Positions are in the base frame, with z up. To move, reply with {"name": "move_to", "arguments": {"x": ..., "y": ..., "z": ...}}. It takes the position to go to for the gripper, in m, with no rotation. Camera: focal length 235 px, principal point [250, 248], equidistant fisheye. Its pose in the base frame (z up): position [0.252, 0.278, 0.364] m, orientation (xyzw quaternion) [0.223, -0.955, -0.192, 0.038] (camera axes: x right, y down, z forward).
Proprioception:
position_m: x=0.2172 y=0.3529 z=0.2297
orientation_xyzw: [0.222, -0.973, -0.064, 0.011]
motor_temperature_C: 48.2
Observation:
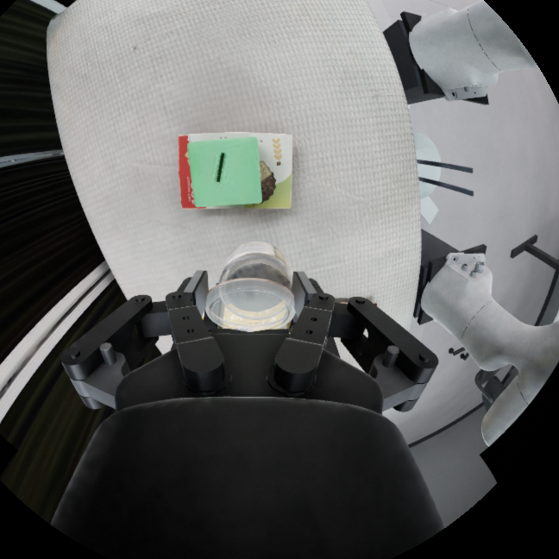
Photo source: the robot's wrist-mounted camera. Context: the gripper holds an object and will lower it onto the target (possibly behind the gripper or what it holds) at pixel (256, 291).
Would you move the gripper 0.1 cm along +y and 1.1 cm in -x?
{"name": "move_to", "arguments": {"x": 0.2062, "y": 0.3539, "z": 0.2297}}

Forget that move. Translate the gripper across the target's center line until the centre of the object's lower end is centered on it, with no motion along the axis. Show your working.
Now at x=0.2172 y=0.3529 z=0.2297
Move by x=-0.0039 y=-0.0018 z=0.0000
x: 0.2172 - 0.0039 = 0.2133
y: 0.3529 - 0.0018 = 0.3511
z: 0.2297 + 0.0000 = 0.2297
Answer: {"name": "move_to", "arguments": {"x": 0.2133, "y": 0.3511, "z": 0.2297}}
